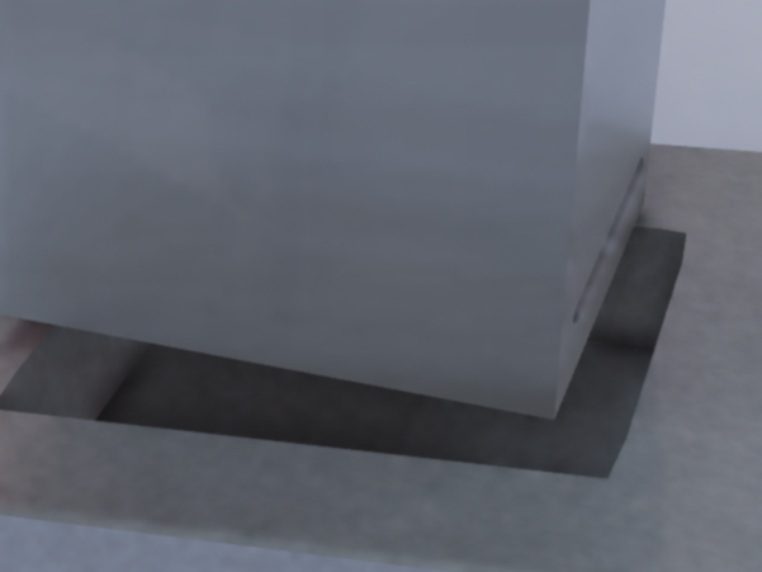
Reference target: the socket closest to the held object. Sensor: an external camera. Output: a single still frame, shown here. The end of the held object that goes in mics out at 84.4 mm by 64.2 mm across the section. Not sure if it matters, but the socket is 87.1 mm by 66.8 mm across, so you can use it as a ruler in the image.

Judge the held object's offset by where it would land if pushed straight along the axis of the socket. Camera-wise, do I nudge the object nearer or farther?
nearer

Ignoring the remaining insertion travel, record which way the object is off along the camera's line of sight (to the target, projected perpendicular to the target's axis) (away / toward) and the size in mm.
Away, 10.5 mm

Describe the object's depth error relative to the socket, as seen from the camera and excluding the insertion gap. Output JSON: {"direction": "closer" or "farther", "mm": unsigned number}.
{"direction": "farther", "mm": 10.5}

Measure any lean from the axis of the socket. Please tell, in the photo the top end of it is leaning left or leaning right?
right

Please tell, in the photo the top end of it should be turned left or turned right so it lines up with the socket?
left

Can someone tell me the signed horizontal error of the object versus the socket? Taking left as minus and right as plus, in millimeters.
-3.7 mm

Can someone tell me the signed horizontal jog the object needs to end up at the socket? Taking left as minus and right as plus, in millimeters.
+3.7 mm
